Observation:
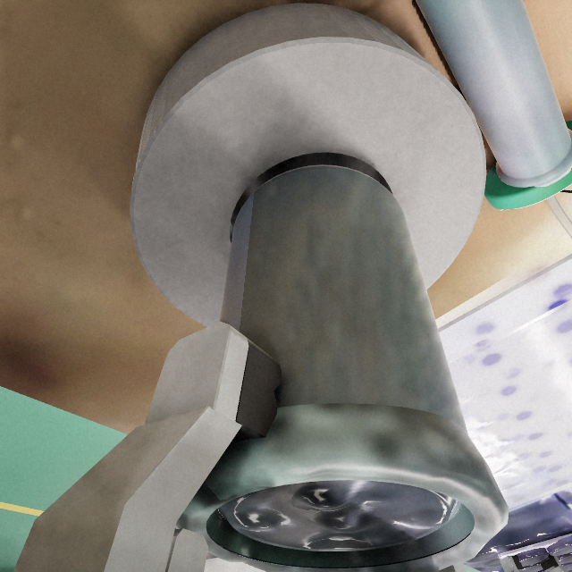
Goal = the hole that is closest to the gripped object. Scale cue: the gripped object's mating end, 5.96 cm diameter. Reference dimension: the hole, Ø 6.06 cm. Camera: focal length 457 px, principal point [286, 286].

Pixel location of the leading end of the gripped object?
[318, 236]
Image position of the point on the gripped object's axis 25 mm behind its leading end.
[322, 287]
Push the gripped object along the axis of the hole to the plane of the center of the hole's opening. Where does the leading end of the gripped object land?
[315, 226]
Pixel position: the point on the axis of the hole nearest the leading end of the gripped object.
[317, 240]
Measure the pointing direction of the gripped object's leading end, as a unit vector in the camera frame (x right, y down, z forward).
[0.01, -0.71, 0.71]
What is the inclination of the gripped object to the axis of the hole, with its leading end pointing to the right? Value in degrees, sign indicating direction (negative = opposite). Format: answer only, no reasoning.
9.1
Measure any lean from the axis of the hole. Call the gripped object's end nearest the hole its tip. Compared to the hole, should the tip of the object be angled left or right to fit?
Left.
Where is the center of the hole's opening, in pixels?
[313, 230]
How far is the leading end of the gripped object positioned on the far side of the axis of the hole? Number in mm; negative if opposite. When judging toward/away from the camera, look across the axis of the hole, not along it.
-1
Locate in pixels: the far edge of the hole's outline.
[332, 286]
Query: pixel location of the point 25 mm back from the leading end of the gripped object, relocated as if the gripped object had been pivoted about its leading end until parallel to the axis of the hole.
[334, 285]
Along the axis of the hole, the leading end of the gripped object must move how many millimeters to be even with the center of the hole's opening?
6 mm
